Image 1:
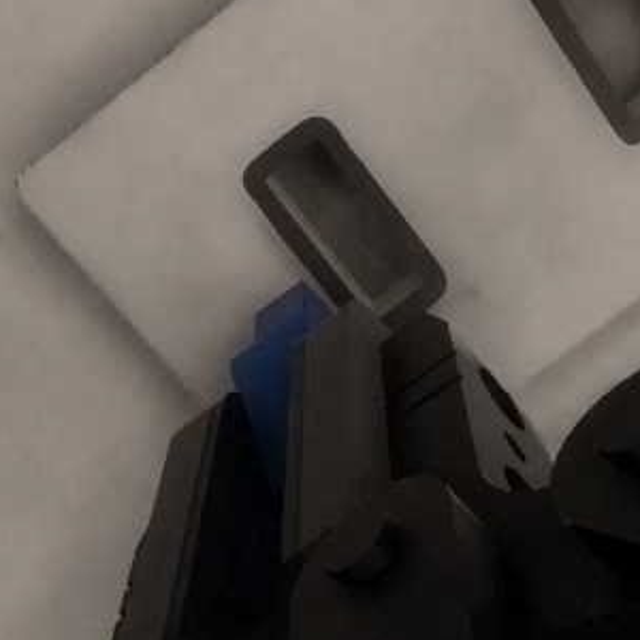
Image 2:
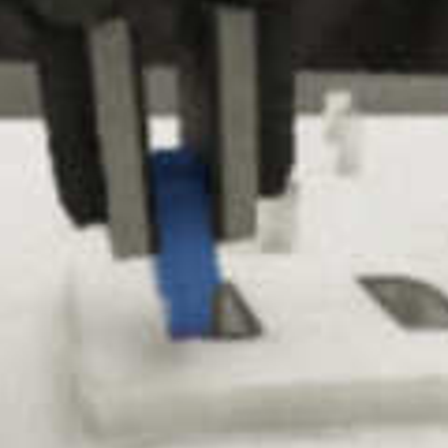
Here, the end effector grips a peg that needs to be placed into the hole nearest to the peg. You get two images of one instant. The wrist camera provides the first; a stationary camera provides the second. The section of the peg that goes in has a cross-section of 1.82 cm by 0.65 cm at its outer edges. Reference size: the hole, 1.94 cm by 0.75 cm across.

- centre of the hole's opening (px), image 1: [347, 233]
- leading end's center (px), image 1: [333, 355]
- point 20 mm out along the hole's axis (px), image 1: [348, 267]
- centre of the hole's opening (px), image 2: [216, 307]
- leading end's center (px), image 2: [178, 302]
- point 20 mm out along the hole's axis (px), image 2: [221, 199]
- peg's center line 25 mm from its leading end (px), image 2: [171, 172]
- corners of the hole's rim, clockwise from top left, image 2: [185, 285], [224, 284], [252, 332], [208, 333]
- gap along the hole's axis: 0.5 cm
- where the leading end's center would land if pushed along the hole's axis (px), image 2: [177, 332]
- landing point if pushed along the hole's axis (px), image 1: [334, 343]
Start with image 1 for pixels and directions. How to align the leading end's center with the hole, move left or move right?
right
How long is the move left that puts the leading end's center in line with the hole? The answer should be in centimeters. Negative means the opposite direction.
-0.2
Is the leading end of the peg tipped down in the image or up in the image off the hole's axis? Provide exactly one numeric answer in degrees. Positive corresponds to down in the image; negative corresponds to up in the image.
-15
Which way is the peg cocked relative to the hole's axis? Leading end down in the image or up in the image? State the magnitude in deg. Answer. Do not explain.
up, 15 degrees
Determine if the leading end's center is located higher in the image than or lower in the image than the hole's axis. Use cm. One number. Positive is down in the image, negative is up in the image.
1.2
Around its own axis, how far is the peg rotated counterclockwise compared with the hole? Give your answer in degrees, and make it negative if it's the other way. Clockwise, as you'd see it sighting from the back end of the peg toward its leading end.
1
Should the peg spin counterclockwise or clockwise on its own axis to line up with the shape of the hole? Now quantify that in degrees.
clockwise, 1 degree
